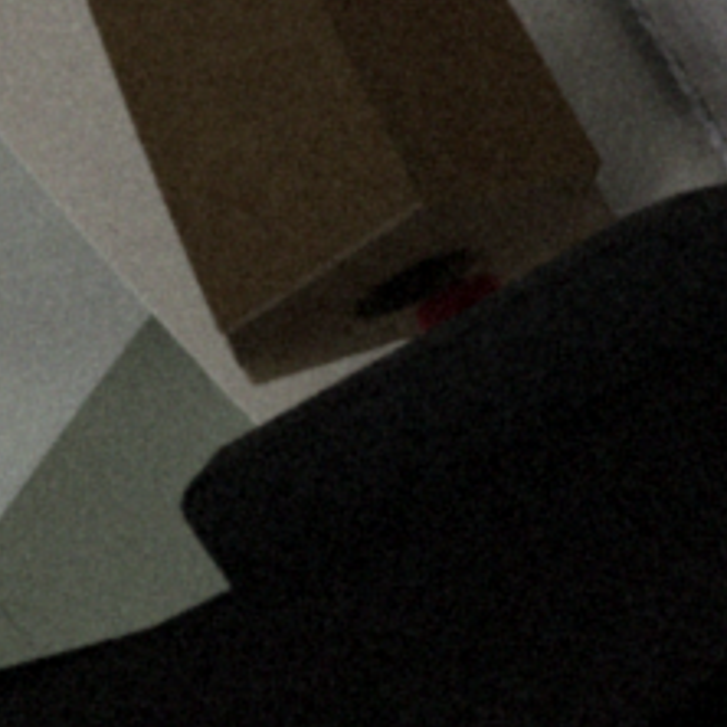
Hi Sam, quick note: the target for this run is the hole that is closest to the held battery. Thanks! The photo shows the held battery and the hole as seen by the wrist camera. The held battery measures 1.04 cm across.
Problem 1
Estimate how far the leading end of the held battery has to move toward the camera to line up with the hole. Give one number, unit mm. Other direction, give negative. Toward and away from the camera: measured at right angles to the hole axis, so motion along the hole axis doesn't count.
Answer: -1.8
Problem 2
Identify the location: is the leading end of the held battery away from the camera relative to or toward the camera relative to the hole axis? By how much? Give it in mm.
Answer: Toward, 1.8 mm
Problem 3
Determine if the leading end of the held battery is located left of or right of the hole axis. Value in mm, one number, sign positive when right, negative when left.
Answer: 3.2
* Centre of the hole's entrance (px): x=416, y=284
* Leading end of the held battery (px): x=454, y=294
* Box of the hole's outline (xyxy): [352, 248, 479, 319]
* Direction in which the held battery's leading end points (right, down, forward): [-0.46, -0.82, 0.34]
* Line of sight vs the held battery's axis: 73°
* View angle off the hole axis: 76°
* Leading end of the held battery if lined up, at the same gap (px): x=429, y=311
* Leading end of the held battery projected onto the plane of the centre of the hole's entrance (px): x=440, y=267
